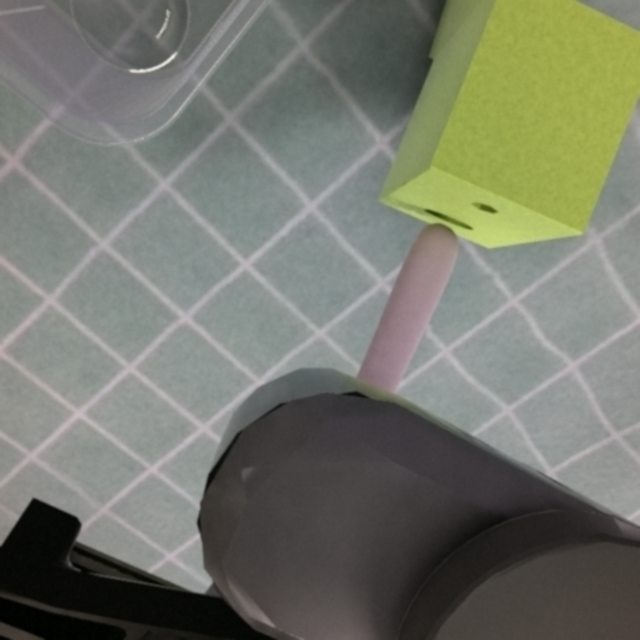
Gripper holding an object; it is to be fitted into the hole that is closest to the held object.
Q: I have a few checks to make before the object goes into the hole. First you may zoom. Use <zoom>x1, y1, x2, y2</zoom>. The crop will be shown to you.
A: <zoom>300, 160, 530, 390</zoom>
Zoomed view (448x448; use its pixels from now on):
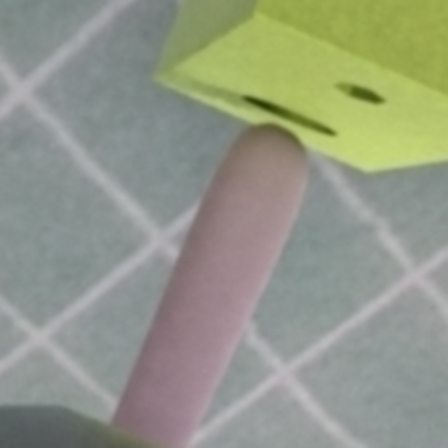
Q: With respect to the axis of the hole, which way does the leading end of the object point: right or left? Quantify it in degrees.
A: right, 3°
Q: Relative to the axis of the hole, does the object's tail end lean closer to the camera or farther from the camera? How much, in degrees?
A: closer, 13°
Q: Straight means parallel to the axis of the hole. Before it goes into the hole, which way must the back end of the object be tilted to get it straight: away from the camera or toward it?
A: The back end must be tilted 13° away from the camera.
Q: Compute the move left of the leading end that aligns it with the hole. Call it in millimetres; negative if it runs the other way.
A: 0
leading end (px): (284, 128)
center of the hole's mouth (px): (289, 115)
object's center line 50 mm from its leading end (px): (168, 380)
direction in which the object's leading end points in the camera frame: [0.43, -0.88, 0.21]
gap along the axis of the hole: 2 mm
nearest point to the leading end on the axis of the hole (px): (284, 128)
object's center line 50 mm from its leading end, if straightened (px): (179, 391)
